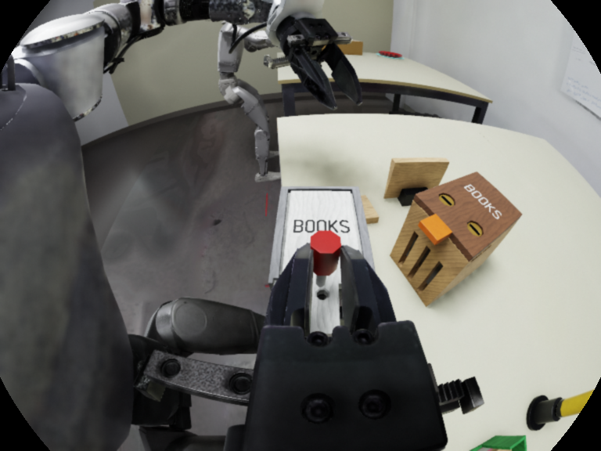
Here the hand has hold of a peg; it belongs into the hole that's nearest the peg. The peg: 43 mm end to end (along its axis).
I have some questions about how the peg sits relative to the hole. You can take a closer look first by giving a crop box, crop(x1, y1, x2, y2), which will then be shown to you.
crop(270, 230, 370, 330)
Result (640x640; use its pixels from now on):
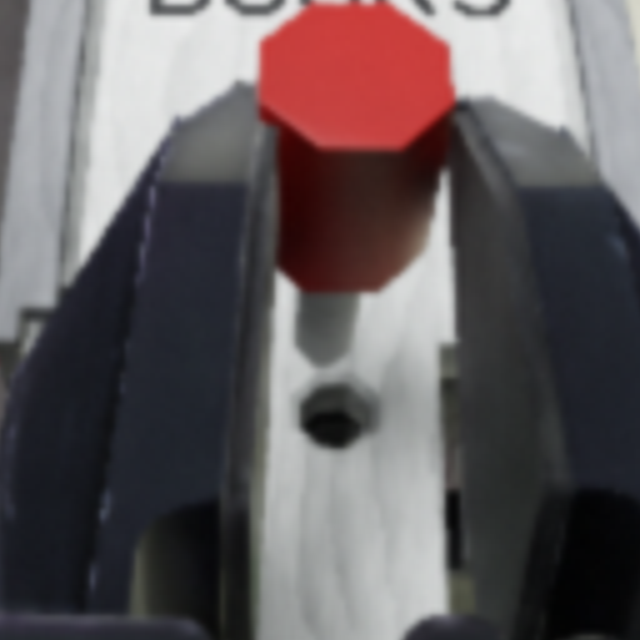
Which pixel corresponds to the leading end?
(321, 356)
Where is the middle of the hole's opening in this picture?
(334, 411)
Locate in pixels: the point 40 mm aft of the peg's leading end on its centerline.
(353, 96)
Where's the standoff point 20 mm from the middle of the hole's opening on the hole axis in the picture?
(344, 321)
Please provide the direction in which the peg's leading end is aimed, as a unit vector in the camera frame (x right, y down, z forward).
[0.00, 0.71, 0.71]
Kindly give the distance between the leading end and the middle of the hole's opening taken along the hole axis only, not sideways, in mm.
7.4 mm
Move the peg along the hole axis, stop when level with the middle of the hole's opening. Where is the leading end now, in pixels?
(318, 388)
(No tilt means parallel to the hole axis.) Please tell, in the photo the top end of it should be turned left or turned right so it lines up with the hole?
left
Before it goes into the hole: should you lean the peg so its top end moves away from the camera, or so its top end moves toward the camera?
toward
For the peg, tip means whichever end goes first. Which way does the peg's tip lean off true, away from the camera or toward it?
Toward
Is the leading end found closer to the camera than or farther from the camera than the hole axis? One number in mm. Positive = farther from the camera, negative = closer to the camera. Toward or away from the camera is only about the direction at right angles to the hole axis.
2.5
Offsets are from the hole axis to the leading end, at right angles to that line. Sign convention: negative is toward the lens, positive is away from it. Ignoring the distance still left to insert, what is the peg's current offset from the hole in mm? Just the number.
2.5
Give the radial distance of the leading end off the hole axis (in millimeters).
3.1 mm
